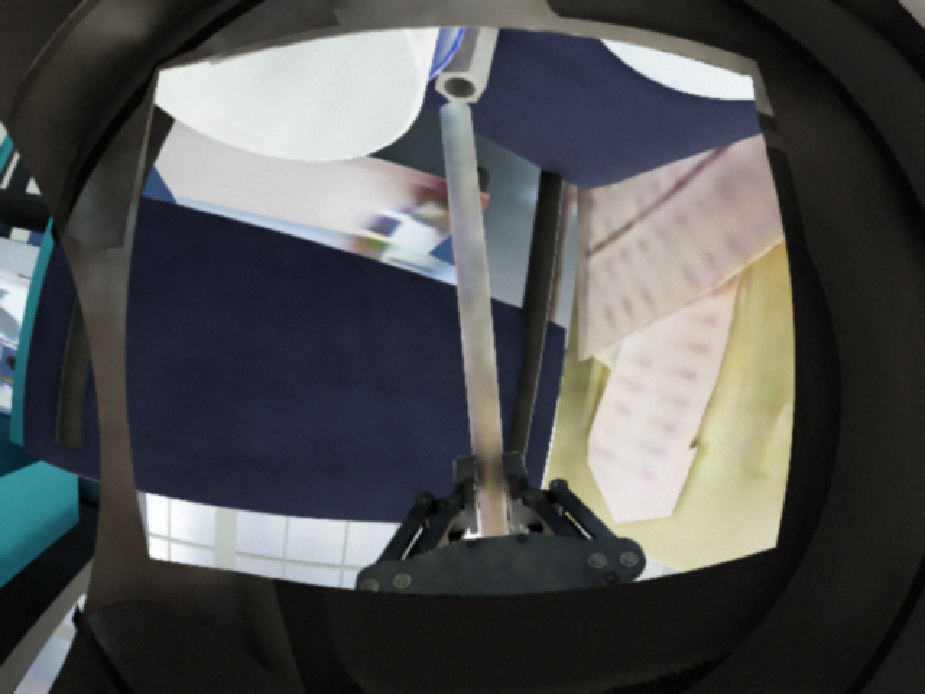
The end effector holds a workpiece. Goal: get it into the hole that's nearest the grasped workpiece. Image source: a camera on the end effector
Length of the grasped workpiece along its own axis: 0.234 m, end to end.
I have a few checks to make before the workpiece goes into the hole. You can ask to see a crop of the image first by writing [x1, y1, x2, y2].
[380, 60, 530, 210]
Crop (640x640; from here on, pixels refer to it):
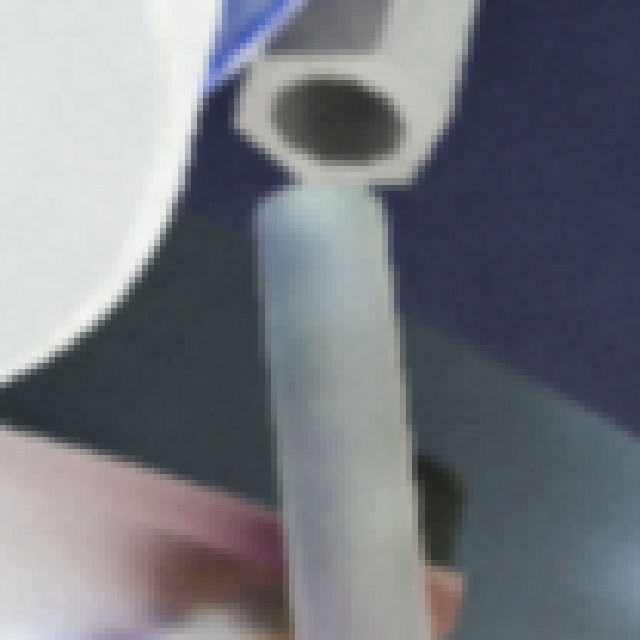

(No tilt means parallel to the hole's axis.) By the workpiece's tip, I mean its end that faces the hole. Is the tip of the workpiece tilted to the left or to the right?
The tip is tilted to the left.

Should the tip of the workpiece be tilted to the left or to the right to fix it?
The tip should be tilted to the right.

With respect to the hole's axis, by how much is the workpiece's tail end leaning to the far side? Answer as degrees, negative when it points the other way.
11

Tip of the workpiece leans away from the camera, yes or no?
No

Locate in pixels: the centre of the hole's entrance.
(338, 121)

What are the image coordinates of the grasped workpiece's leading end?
(318, 208)

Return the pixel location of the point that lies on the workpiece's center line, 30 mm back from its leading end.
(345, 469)

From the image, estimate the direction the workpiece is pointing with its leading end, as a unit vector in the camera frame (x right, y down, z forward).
[-0.09, -0.99, -0.11]

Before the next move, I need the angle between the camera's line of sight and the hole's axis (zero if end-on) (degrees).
47°

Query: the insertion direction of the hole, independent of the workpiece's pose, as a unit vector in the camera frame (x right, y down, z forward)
[0.18, -0.98, 0.12]

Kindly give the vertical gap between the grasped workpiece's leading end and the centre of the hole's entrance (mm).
12.7 mm

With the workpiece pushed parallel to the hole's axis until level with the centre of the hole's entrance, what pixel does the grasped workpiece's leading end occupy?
(340, 125)

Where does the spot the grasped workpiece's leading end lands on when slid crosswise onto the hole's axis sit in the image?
(315, 204)
